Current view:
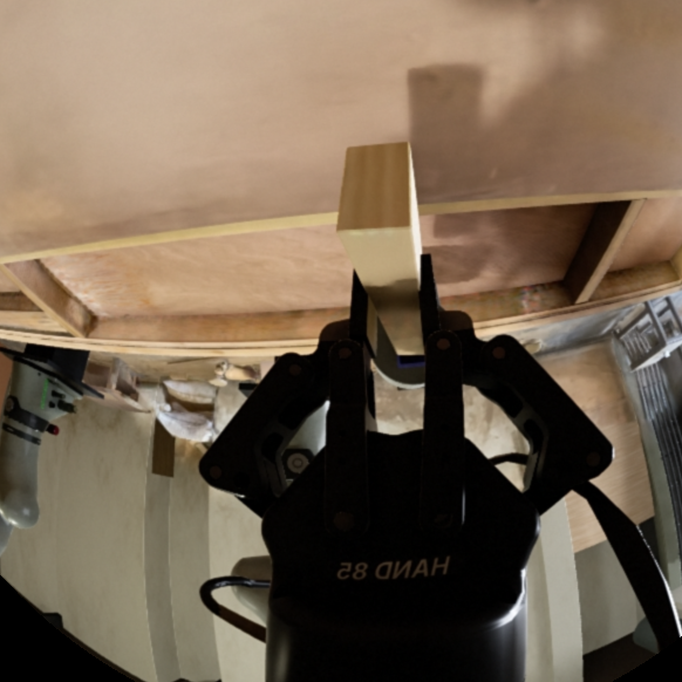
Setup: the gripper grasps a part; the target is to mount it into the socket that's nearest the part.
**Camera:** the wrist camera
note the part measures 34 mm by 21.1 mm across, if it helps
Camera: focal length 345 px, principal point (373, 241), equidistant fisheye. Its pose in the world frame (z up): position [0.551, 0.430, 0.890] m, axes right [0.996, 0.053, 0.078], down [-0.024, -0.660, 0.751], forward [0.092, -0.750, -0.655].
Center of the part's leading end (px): (412, 332)
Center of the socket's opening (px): (413, 339)
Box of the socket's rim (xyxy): [396, 316, 430, 364]
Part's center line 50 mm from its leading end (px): (407, 309)
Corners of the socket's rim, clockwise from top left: (396, 318), (425, 316), (430, 361), (400, 364)
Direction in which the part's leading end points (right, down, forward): [0.17, 0.51, 0.85]
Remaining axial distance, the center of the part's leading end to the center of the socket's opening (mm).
Hard to tell when looking along the axis: probably 11 to 38 mm. A side view would settle it.
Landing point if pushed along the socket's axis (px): (411, 336)
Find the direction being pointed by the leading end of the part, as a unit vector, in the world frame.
[0.23, -0.96, -0.16]
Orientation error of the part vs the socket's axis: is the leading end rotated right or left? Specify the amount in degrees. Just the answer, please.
Right, 6°
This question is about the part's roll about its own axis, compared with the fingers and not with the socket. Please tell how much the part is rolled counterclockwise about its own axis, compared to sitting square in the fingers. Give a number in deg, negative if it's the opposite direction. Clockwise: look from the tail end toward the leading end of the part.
-4
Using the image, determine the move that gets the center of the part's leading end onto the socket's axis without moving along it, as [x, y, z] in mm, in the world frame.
[1.1, -0.5, 2.6]
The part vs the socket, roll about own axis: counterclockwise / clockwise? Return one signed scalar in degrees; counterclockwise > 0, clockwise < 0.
-5
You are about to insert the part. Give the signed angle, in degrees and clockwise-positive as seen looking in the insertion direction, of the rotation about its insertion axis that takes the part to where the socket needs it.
-5°
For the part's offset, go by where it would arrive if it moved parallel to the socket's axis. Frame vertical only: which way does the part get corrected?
Toward the bottom
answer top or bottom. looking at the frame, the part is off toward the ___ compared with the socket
top
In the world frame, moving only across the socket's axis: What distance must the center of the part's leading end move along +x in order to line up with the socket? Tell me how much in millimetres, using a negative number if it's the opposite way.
1.1
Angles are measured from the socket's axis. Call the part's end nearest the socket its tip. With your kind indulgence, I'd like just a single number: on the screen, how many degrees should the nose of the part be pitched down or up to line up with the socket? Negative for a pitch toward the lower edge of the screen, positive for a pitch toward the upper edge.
+3°
